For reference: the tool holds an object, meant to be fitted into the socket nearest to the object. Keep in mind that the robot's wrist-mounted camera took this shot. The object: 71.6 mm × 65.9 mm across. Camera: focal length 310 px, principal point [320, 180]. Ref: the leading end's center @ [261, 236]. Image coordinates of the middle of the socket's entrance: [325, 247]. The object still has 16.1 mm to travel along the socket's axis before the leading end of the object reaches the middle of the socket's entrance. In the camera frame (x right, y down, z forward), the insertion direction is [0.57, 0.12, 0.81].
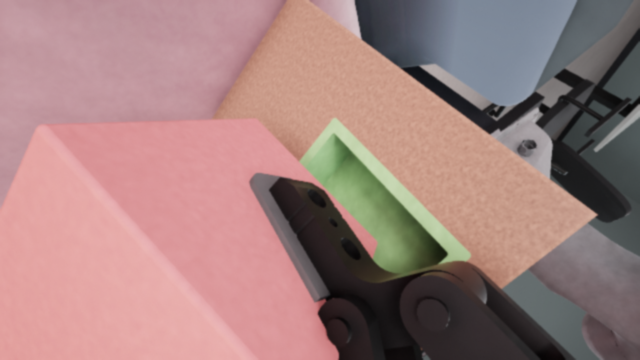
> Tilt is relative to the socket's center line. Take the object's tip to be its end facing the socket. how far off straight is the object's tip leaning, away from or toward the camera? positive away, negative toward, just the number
+14°
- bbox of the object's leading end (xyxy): [168, 117, 379, 337]
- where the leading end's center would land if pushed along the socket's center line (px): [286, 235]
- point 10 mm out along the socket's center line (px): [310, 248]

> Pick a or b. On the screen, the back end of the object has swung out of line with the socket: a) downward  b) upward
a

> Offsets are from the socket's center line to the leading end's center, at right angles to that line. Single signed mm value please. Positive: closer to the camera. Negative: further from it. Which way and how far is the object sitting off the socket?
-20.8

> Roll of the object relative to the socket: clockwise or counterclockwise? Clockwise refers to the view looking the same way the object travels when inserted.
clockwise

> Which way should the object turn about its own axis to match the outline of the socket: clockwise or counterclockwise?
counterclockwise

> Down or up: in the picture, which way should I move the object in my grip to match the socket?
down

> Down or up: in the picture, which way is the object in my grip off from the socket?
up
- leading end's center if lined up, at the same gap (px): [301, 249]
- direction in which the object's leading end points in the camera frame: [0.31, -0.20, 0.93]
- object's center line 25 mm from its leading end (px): [226, 263]
